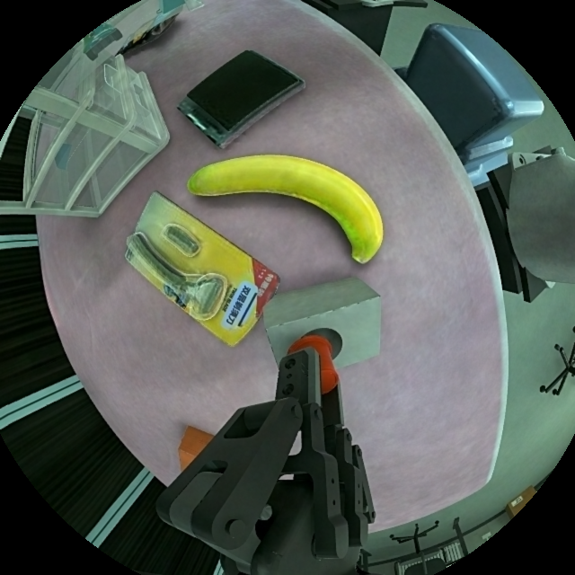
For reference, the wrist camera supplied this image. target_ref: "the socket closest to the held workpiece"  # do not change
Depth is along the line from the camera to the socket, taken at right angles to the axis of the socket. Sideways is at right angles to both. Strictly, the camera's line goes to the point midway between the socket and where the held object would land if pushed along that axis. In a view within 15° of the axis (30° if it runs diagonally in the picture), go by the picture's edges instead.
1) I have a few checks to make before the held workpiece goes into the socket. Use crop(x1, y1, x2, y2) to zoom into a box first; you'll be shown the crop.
crop(210, 260, 350, 400)
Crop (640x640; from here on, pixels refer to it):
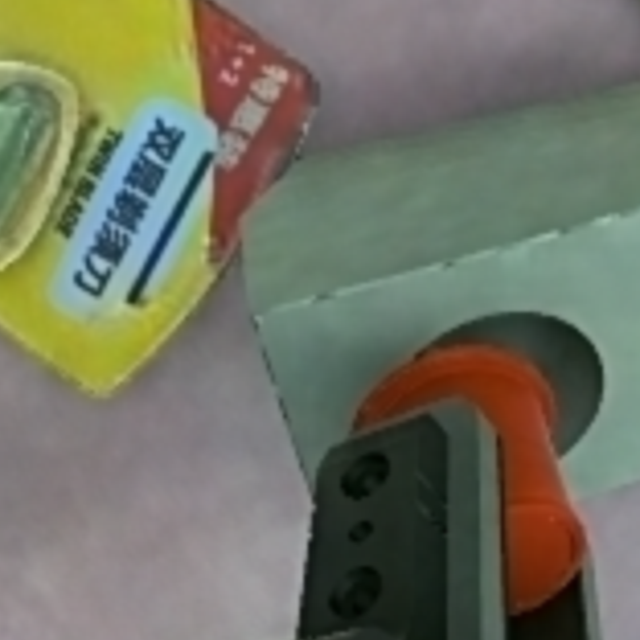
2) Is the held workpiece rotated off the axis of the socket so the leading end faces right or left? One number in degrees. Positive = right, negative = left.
-1.6
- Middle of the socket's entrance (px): [497, 406]
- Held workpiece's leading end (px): [451, 429]
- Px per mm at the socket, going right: 6.6
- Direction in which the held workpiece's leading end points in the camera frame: [-0.17, -0.38, 0.91]
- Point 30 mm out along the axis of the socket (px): [557, 545]
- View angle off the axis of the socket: 42.0 degrees
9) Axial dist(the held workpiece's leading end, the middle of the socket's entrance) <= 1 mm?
No
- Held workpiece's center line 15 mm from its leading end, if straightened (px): [476, 497]
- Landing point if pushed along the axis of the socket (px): [446, 415]
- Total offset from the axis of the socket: 7.9 mm
